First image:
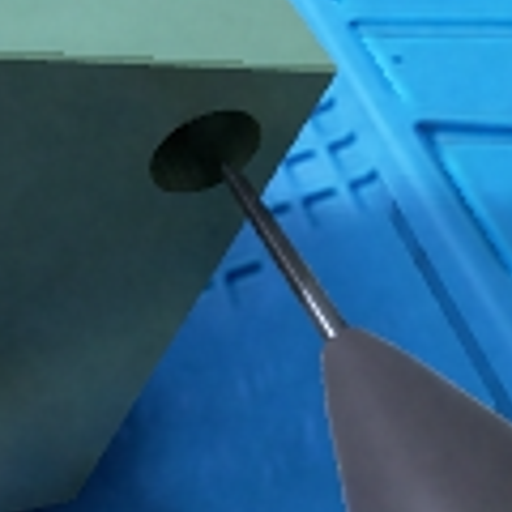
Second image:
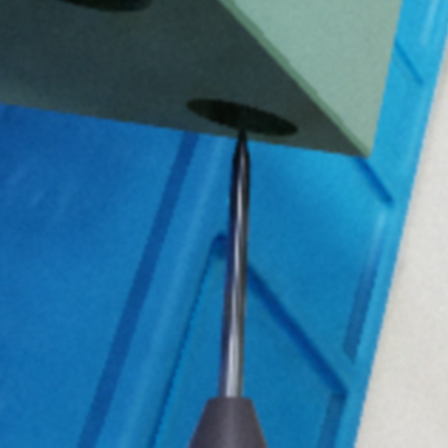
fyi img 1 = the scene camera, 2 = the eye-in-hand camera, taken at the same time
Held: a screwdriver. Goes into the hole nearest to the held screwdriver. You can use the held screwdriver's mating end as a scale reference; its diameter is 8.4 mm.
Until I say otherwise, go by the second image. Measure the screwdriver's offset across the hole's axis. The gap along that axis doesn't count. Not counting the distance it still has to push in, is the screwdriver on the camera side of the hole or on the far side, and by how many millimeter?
On the far side, 1.7 mm.
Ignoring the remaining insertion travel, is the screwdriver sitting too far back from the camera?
Yes.
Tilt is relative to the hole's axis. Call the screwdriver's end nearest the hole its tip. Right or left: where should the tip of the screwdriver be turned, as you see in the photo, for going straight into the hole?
right
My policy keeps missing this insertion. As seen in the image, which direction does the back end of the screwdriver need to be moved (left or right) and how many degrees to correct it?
Left, 11 degrees
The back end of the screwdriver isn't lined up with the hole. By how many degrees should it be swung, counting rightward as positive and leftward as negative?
-11°
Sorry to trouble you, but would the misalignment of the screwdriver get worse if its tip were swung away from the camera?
Yes
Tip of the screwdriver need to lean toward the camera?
Yes
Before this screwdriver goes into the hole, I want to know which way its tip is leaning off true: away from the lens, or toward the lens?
Away from the lens
